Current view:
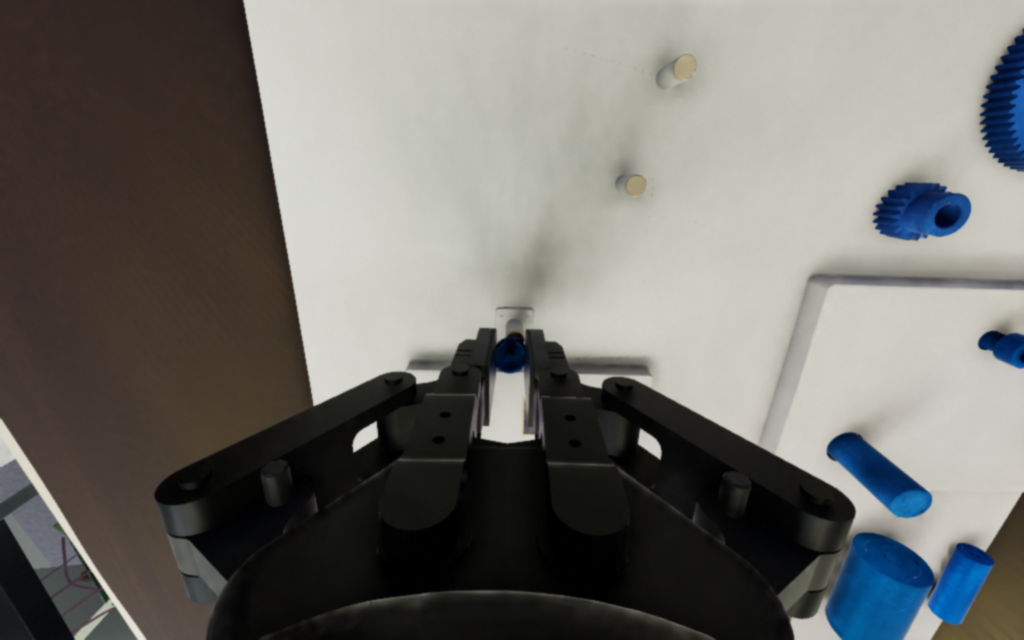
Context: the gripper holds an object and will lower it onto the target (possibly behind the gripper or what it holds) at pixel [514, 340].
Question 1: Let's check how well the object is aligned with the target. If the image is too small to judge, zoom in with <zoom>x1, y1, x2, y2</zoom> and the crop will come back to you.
<zoom>480, 320, 580, 420</zoom>
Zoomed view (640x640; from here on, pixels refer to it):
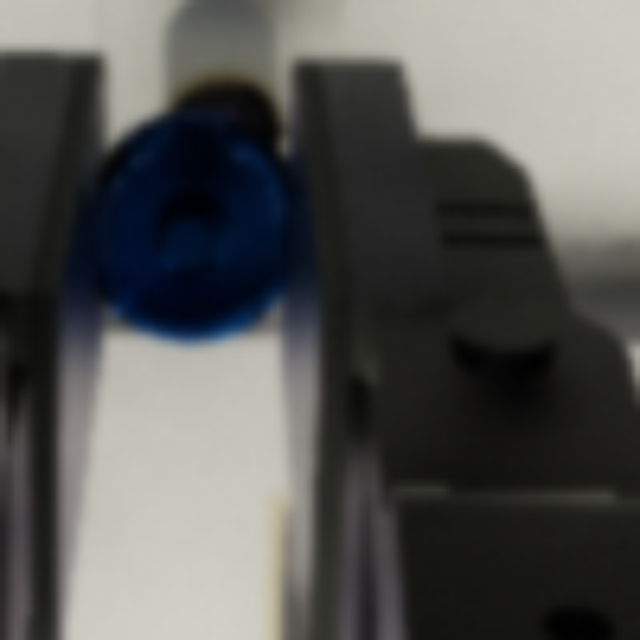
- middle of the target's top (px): (223, 132)
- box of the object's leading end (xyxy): [90, 109, 302, 317]
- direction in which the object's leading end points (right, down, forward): [0.01, 0.01, 1.00]
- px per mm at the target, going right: 15.0
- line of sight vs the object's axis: 4 deg
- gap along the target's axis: 3 mm
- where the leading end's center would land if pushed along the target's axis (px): (197, 191)

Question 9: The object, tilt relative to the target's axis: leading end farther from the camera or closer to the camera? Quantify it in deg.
farther, 21 deg

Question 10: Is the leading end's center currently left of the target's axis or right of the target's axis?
left

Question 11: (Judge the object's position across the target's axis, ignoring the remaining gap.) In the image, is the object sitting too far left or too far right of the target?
Left

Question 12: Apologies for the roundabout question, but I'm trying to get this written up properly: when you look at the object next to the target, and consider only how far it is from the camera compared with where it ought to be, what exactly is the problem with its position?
It's too far from the camera
